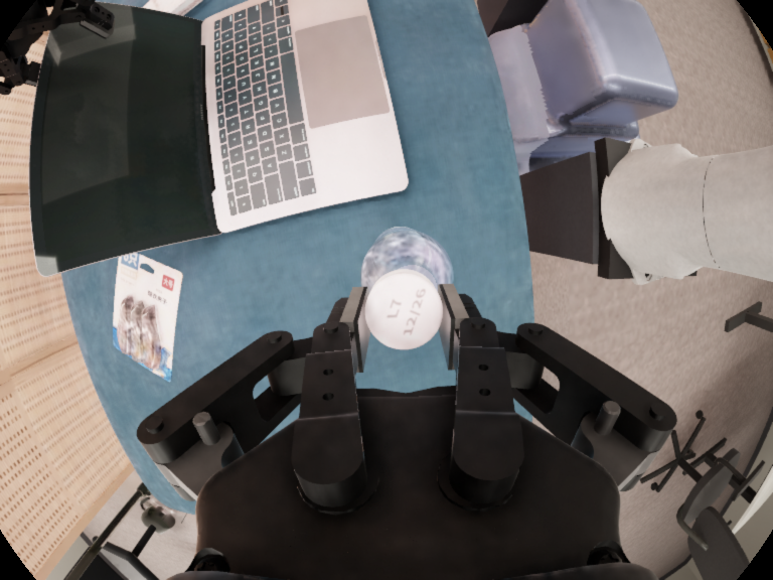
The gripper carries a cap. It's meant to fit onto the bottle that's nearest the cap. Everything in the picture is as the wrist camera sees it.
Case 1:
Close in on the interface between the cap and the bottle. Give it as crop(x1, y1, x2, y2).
crop(340, 250, 450, 360)
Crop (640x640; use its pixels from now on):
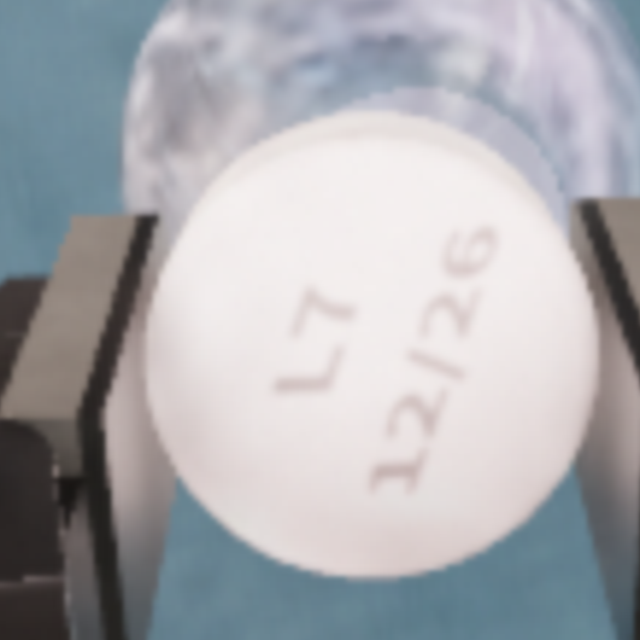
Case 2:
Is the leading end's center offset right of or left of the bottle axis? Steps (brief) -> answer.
Leading end at (370, 316), bottle at (416, 238)
Gap along the axis ≈ 15.0 mm
Pushed straight on, it lands at (361, 274)
Its miss has a component of 54.8 px left
Scale that way ≈ 11.66 px/mm
Offset = 54.8 / 11.66 = 4.7 mm
=> left
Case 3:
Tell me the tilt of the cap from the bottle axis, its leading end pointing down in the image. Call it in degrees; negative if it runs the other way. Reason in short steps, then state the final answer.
Leading end at (370, 316)
10 mm back along its center line: (372, 340)
If it were straight, that would be at (377, 349)
The difference has a component of 8.6 px up in the image
At about 13.23 px/mm, that's 8.6 / 13.23 = 0.7 mm
Its rear end leans asin(0.7 / 10) = 4° that way, so its leading end points down in the image
=> 4
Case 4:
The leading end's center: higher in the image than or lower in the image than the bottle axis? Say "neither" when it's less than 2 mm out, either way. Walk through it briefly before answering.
Leading end at (370, 316), bottle at (416, 238)
Gap along the axis ≈ 15.0 mm
Pushed straight on, it lands at (361, 274)
Its miss has a component of 35.7 px down in the image
Scale that way ≈ 11.33 px/mm
Offset = 35.7 / 11.33 = 3.2 mm
=> lower
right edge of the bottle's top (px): (568, 238)
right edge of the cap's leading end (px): (575, 316)
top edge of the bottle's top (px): (418, 86)
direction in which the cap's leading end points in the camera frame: [0.04, -0.13, 0.99]
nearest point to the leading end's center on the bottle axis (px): (431, 276)
